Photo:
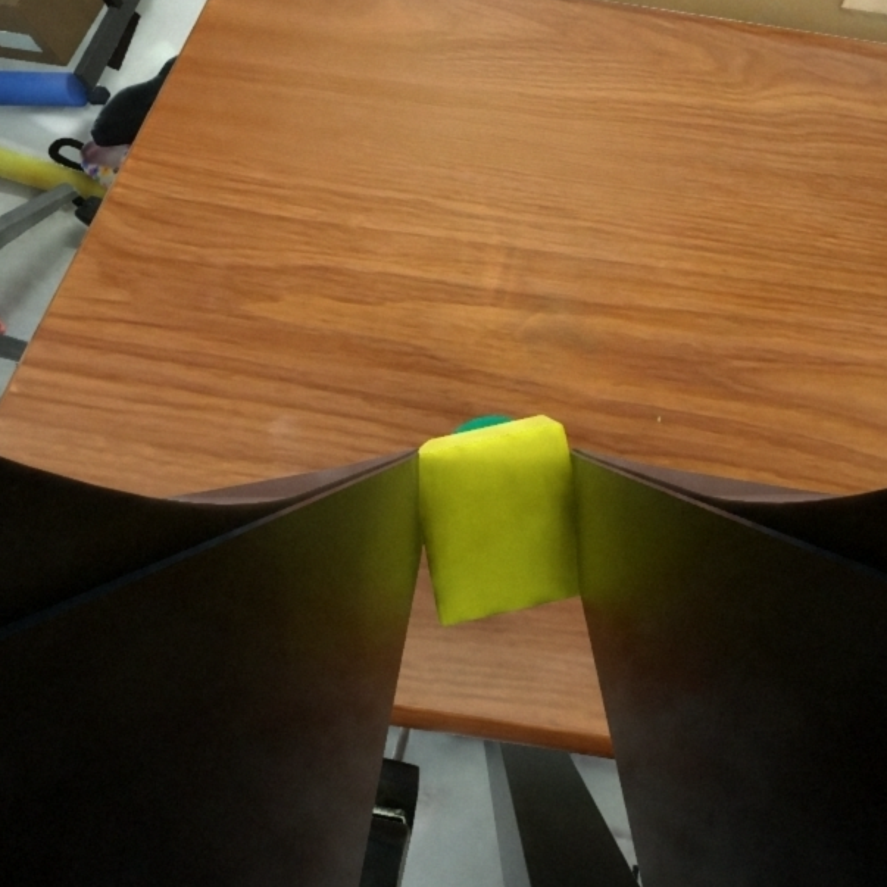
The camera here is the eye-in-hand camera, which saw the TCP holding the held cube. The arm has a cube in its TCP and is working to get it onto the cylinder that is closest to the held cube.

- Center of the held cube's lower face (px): (498, 491)
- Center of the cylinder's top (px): (495, 473)
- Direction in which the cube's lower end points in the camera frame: [-0.01, 0.09, 1.00]
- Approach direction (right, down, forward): [-0.06, 0.37, 0.93]
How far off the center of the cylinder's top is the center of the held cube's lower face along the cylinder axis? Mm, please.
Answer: Unclear when looking along the axis: probably 0 to 10 mm. A look from the side would settle it.
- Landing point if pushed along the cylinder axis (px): (497, 493)
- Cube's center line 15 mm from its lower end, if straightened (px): (503, 484)
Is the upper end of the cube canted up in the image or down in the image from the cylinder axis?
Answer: Down
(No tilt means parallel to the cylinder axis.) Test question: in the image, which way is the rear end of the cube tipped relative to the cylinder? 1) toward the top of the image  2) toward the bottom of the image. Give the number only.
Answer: 2
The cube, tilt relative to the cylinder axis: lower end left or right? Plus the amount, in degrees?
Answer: 3° right
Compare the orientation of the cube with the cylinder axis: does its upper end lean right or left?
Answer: Left
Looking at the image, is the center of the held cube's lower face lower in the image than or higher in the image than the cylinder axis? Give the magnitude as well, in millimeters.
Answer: 4.6 mm lower
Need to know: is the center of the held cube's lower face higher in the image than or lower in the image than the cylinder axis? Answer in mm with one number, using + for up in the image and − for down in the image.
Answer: -4.6
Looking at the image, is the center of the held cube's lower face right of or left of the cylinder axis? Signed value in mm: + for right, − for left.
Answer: 0.6
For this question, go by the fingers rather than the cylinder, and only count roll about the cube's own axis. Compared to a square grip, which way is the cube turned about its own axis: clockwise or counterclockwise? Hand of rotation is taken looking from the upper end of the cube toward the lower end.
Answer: Counterclockwise
